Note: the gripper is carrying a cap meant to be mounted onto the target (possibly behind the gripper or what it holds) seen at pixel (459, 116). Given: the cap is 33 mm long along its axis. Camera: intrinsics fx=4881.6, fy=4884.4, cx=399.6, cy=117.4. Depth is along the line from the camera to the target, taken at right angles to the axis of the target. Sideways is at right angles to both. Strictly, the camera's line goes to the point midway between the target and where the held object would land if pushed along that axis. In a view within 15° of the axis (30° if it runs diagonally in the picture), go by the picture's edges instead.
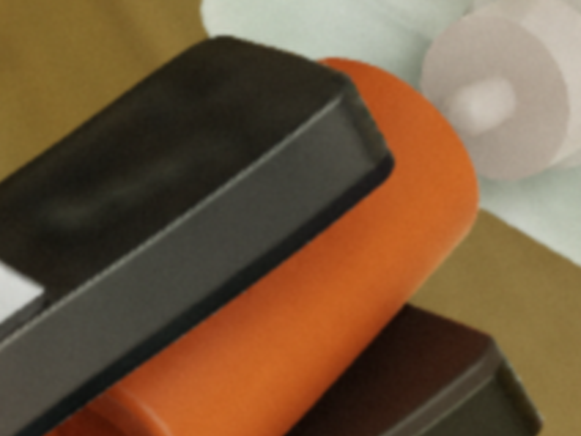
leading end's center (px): [380, 152]
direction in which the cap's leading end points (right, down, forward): [0.54, -0.58, 0.61]
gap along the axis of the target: 12.3 mm
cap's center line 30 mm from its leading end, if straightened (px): [172, 248]
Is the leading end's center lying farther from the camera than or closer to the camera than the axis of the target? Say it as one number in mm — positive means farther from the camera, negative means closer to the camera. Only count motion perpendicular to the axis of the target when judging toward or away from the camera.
0.2
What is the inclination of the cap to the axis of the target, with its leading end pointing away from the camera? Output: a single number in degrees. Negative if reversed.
-23
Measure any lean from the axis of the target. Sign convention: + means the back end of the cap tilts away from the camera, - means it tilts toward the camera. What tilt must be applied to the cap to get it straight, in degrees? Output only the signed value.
-23
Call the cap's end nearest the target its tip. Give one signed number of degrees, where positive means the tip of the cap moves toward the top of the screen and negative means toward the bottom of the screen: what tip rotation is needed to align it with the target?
-18
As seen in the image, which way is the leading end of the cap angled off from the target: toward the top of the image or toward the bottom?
top
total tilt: 29°
